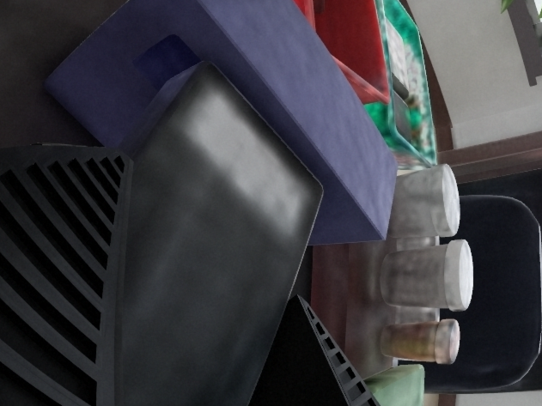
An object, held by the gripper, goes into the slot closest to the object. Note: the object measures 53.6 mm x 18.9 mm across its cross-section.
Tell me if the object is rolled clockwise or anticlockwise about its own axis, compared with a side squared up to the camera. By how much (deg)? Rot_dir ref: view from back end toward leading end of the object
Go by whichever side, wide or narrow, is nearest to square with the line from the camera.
34° clockwise
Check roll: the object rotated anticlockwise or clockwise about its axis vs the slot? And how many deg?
1° anticlockwise
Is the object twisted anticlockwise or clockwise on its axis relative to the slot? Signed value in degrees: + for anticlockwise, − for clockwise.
1
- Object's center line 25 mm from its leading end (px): (217, 204)
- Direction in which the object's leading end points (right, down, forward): [0.36, -0.71, 0.60]
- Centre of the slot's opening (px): (221, 121)
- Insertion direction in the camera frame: [0.36, -0.72, 0.59]
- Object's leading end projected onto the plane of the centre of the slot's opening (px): (254, 129)
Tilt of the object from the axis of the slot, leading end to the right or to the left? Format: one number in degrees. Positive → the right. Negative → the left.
0
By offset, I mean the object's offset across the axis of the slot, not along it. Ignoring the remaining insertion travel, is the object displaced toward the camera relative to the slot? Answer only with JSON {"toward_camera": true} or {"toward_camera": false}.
{"toward_camera": true}
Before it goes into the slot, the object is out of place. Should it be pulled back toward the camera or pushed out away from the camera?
Pushed out
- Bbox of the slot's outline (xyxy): [133, 36, 302, 187]
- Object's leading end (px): (252, 134)
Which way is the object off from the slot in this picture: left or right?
right
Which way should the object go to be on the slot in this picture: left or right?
left
